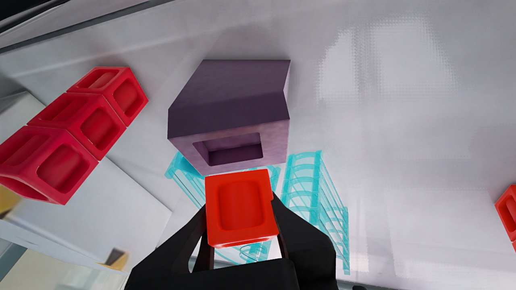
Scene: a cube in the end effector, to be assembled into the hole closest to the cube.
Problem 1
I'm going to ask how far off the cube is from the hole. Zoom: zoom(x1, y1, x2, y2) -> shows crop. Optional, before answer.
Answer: zoom(120, 60, 320, 260)
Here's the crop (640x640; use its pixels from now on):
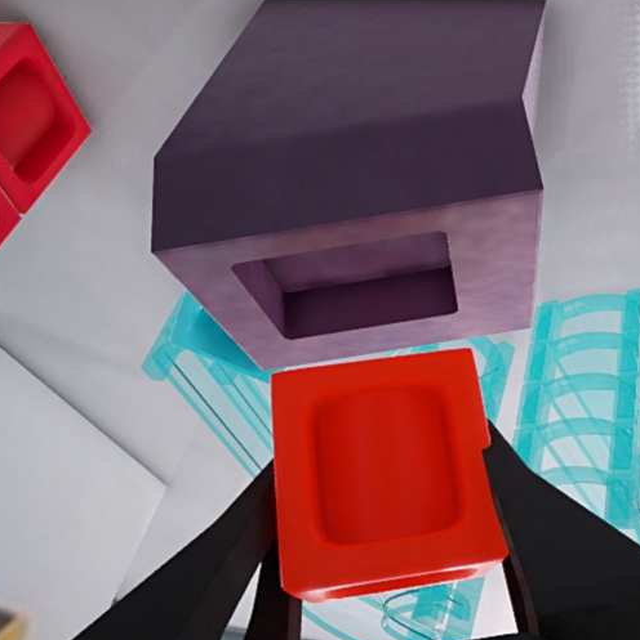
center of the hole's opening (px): (356, 291)
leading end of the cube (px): (375, 387)
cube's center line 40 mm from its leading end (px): (396, 563)
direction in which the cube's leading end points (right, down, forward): [-0.15, -0.89, 0.43]
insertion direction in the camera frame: [-0.14, -0.89, 0.43]
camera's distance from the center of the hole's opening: 19.1 cm
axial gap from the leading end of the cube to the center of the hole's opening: 24.7 mm

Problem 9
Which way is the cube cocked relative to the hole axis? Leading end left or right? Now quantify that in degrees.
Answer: left, 1°

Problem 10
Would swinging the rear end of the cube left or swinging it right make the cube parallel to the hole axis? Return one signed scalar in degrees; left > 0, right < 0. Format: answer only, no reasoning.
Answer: 1

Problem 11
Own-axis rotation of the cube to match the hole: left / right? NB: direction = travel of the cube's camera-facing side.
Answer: left

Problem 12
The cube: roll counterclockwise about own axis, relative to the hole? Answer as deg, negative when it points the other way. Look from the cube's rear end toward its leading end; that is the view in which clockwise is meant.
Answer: -7

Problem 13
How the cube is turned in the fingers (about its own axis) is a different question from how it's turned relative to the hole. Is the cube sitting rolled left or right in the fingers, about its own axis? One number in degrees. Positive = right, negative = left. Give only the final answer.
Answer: 7
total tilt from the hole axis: 1°
